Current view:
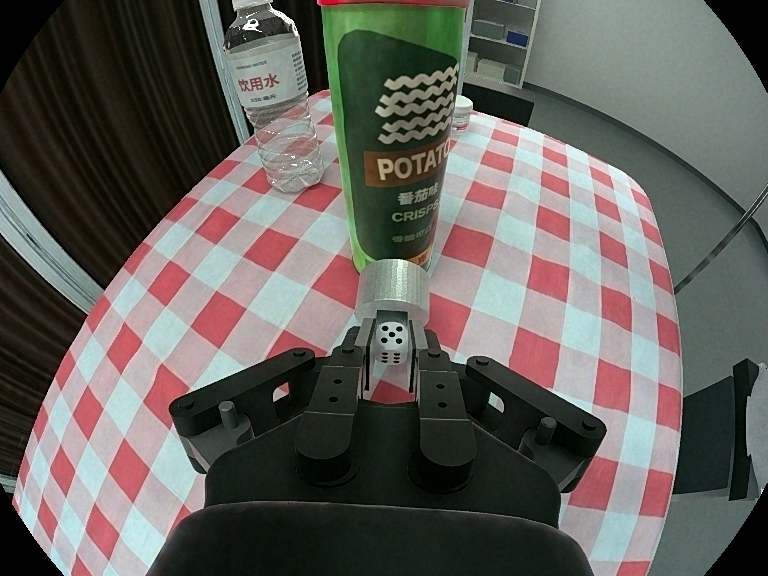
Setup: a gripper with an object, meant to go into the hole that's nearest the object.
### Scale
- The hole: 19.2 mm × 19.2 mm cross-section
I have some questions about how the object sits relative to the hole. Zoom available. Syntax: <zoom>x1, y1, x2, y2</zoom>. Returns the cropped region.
<zoom>340, 270, 440, 370</zoom>
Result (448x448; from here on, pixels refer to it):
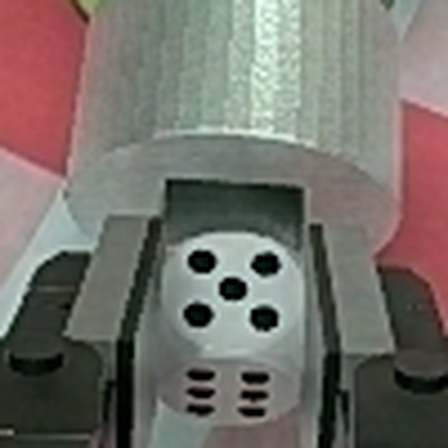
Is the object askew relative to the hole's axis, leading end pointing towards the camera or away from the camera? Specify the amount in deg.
Away, 10 deg
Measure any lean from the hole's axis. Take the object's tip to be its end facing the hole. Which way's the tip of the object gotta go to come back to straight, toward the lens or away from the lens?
Toward
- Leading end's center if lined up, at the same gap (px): [227, 274]
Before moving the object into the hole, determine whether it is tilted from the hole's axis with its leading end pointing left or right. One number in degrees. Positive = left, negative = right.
1
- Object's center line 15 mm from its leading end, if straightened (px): [226, 383]
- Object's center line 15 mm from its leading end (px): [228, 374]
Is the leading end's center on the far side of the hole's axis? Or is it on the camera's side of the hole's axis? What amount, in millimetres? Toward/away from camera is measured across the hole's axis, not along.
Camera's side, 1.7 mm
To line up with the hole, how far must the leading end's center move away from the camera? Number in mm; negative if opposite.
1.7
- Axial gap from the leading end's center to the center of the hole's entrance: 8.0 mm
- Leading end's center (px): [234, 269]
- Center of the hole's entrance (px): [231, 217]
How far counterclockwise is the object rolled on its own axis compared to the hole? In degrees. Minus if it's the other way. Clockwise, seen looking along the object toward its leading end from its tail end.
0
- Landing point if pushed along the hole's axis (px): [238, 211]
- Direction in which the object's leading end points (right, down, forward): [0.06, -0.74, 0.67]
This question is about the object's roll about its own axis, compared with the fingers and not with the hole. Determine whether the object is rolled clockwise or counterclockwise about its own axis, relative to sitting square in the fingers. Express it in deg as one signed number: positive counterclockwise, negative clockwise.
0
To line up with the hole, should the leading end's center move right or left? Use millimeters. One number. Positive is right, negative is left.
-0.7
